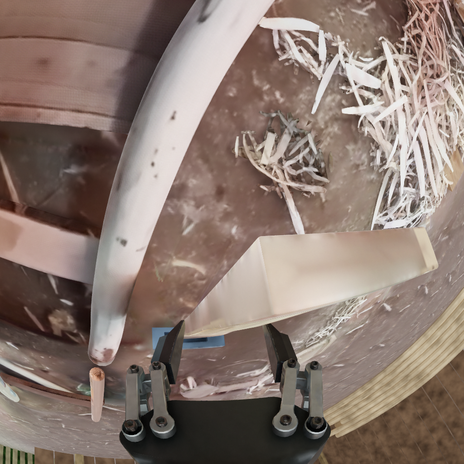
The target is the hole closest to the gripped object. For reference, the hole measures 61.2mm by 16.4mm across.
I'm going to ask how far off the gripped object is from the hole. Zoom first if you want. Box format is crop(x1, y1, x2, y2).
crop(140, 260, 250, 370)
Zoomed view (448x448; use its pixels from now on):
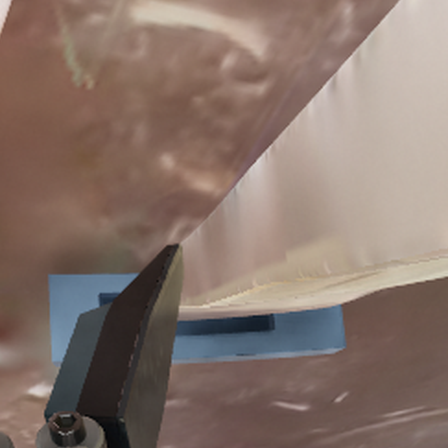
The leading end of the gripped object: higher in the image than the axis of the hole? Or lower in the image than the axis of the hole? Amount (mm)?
Higher, 6.0 mm
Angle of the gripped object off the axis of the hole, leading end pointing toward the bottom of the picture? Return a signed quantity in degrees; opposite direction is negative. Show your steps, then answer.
Leading end at (244, 296)
50 mm back along its center line: (266, 289)
If it were straight, that would be at (264, 272)
The difference has a component of 16.4 px toward the bottom of the picture
At about 3.28 px/mm, that's 16.4 / 3.28 = 5.0 mm
Its rear end leans asin(5.0 / 50) = 6° that way, so its leading end points toward the top of the picture
Answer: -6
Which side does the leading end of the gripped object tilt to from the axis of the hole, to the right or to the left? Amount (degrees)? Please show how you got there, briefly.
Leading end at (244, 296)
50 mm back along its center line: (266, 289)
If it were straight, that would be at (264, 272)
The difference has a component of 2.8 px to the right
At about 3.39 px/mm, that's 2.8 / 3.39 = 0.8 mm
Its rear end leans asin(0.8 / 50) = 1° that way, so its leading end points to the left
Answer: Left, 1 deg
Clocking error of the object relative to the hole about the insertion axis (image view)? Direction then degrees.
CCW 2 deg
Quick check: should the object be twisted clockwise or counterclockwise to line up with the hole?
clockwise
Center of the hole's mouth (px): (187, 313)
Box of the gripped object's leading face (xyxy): [156, 268, 330, 322]
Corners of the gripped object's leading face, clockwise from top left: (156, 281), (325, 268), (330, 307), (160, 322)
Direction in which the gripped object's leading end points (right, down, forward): [-0.26, 0.44, 0.86]
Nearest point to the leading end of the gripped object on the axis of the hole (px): (189, 309)
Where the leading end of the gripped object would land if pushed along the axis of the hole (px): (240, 300)
